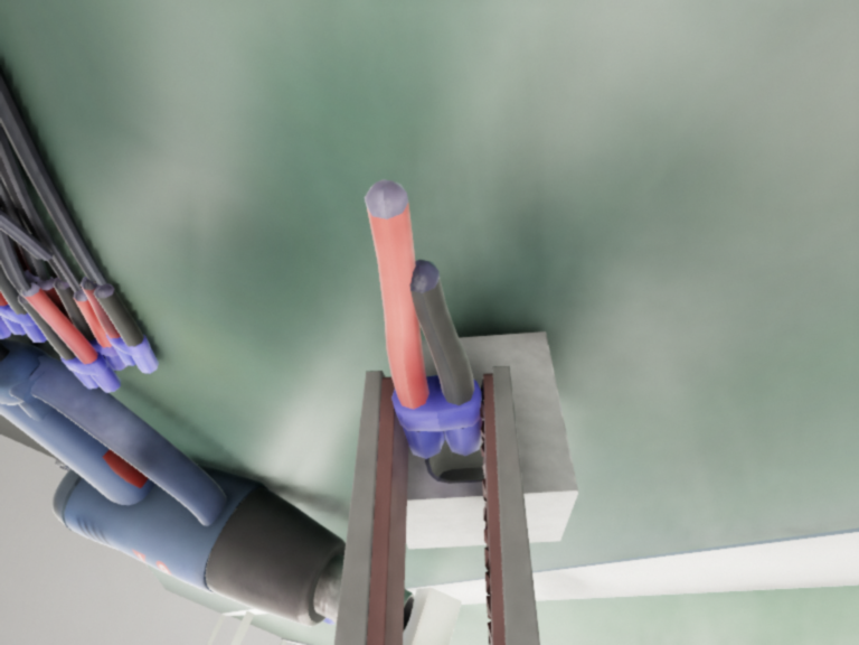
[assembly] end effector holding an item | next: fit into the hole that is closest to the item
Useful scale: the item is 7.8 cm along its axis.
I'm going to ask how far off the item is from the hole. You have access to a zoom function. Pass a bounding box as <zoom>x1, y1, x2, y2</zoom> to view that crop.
<zoom>320, 250, 610, 540</zoom>
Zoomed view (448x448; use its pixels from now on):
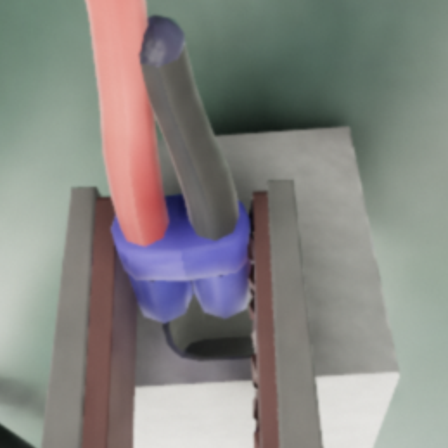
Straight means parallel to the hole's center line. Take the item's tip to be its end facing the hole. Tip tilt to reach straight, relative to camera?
3° toward the camera.
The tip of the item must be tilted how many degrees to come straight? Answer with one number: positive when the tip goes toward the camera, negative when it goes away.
+3°
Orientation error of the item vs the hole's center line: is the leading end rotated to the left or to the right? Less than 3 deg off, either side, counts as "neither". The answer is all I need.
neither
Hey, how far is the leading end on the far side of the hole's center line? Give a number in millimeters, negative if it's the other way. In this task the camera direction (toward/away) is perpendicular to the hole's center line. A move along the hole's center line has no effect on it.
4.4
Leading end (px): (194, 295)
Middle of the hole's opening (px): (233, 322)
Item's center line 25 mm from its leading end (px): (178, 219)
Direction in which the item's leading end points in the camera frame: [0.10, 0.57, 0.81]
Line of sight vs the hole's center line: 24 deg
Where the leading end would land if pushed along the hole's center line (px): (194, 299)
